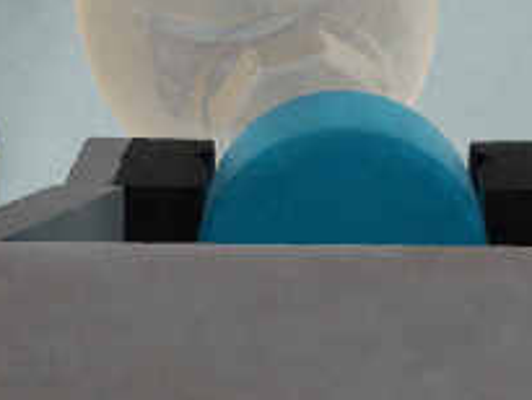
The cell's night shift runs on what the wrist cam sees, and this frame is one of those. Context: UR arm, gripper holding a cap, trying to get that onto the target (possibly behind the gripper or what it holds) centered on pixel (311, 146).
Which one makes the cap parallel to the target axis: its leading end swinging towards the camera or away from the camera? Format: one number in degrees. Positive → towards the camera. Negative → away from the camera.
4
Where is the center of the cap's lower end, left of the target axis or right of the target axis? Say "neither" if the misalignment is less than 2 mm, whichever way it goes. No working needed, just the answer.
neither
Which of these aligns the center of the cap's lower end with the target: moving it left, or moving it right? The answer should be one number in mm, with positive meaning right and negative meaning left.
-0.4
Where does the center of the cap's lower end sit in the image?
x=341, y=217
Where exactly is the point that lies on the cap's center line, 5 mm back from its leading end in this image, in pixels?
x=341, y=235
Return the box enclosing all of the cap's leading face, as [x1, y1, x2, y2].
[205, 86, 476, 346]
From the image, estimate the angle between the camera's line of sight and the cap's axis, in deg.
23
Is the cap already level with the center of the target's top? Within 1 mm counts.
No
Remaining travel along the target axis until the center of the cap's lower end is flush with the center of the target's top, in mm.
22.2 mm
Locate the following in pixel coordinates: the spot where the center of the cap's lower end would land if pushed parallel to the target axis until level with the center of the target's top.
x=314, y=146
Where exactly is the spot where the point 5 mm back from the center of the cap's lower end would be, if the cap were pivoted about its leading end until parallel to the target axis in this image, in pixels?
x=348, y=236
